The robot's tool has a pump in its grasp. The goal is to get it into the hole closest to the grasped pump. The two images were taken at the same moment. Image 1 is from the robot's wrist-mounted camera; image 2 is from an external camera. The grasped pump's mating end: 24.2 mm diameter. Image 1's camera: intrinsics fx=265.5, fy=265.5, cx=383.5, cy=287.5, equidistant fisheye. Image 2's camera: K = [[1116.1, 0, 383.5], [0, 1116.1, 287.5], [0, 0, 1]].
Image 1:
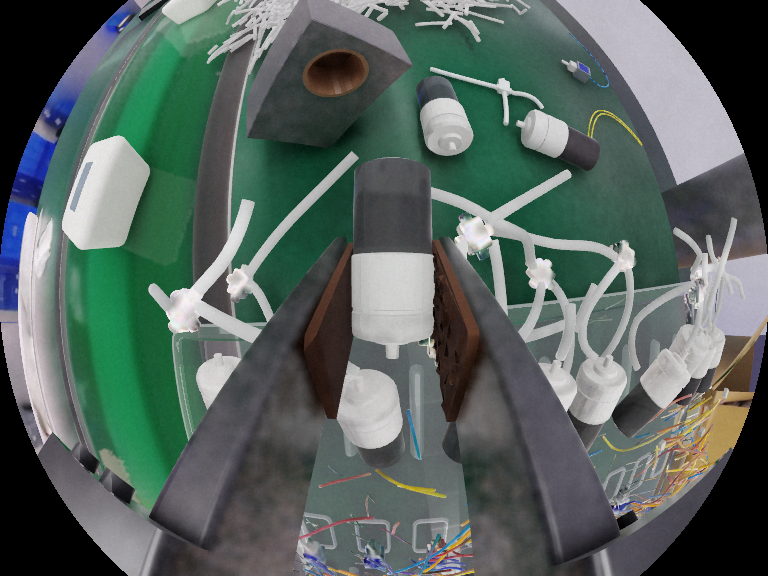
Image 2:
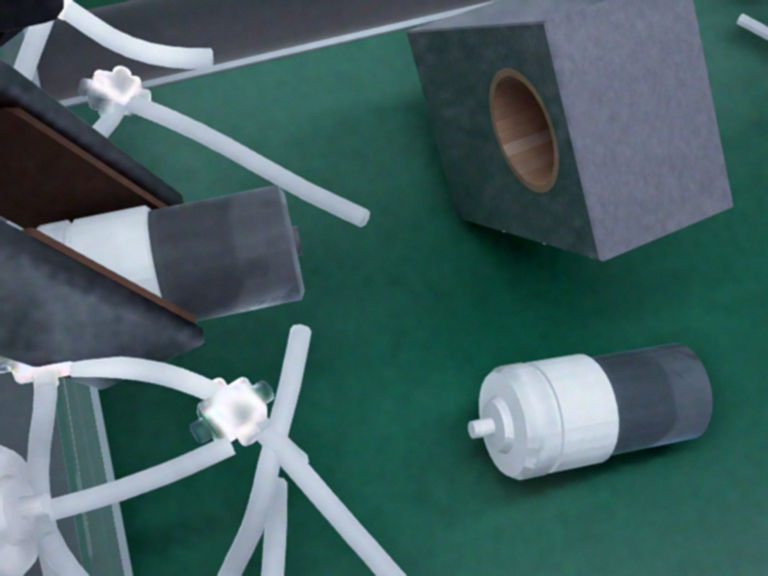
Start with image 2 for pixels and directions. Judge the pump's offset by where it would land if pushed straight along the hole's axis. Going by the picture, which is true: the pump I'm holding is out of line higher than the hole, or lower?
lower
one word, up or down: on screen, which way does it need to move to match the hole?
up
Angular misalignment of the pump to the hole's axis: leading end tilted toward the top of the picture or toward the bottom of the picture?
down
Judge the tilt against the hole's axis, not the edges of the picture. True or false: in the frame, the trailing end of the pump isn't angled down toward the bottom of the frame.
True
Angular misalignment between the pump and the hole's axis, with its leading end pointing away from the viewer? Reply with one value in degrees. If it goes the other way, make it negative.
-13
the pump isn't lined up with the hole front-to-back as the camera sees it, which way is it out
forward, toward the camera
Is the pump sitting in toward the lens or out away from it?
in
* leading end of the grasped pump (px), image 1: (392, 167)
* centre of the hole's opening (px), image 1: (336, 74)
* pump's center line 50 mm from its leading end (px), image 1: (392, 323)
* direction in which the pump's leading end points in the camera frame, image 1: [0.00, -1.00, -0.05]
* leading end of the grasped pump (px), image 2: (300, 240)
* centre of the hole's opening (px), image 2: (522, 131)
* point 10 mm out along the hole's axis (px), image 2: (485, 145)
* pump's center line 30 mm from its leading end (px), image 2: (157, 269)
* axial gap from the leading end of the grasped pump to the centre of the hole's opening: 0.0612 m
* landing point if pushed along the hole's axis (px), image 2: (549, 145)
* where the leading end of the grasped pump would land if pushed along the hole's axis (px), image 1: (355, 59)
